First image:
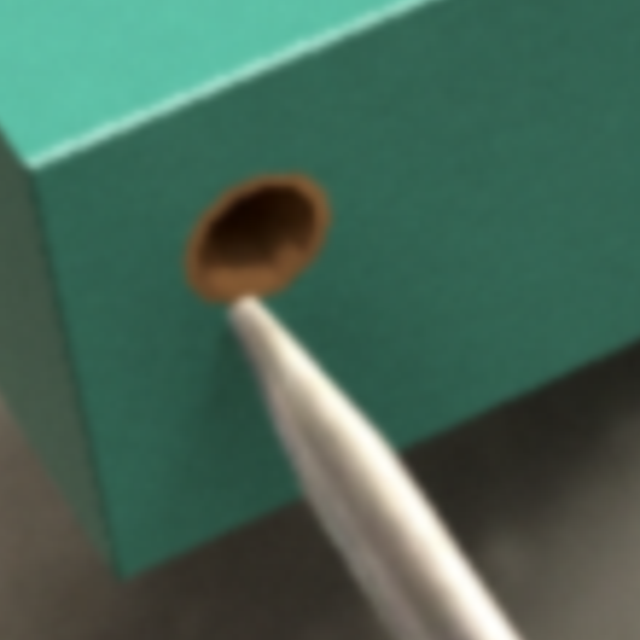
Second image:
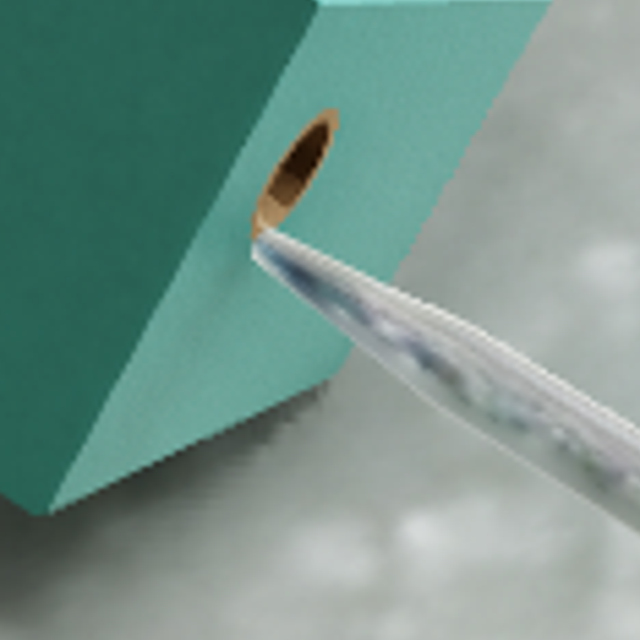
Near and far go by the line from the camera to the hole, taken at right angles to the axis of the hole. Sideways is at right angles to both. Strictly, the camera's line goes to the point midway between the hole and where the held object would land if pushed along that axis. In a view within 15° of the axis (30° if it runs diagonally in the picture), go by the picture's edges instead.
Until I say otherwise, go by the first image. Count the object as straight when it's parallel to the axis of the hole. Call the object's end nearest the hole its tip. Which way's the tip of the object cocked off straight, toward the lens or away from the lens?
Away
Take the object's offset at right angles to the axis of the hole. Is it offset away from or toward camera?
Away
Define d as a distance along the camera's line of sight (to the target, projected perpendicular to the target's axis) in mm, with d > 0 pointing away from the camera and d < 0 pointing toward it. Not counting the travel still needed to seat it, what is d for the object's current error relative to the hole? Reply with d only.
3.4
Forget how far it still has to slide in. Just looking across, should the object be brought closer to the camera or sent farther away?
closer
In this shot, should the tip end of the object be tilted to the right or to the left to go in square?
It should be tilted to the left.
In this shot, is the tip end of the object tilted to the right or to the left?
It's tilted to the right.
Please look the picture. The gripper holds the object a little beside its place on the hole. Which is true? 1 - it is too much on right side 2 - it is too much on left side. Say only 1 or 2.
2
